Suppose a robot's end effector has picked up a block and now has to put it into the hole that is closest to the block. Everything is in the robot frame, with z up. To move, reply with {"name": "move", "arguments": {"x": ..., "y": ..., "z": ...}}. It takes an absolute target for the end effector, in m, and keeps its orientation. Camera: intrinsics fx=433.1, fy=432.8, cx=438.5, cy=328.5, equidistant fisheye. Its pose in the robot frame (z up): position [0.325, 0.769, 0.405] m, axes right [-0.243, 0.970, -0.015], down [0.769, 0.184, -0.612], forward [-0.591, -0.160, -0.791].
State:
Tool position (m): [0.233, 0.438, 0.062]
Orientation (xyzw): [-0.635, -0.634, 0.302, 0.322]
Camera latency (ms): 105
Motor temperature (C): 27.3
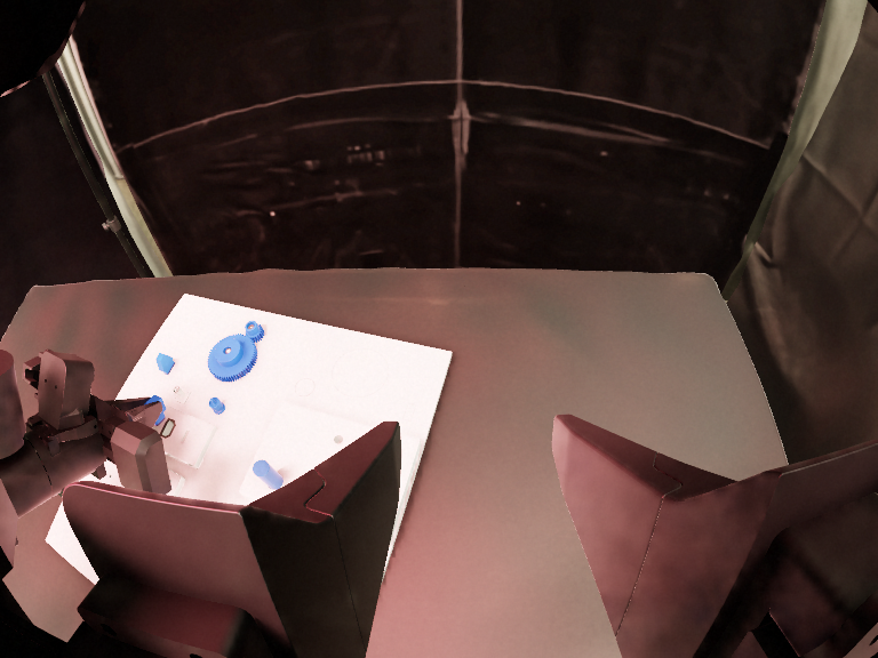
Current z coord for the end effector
0.062 m
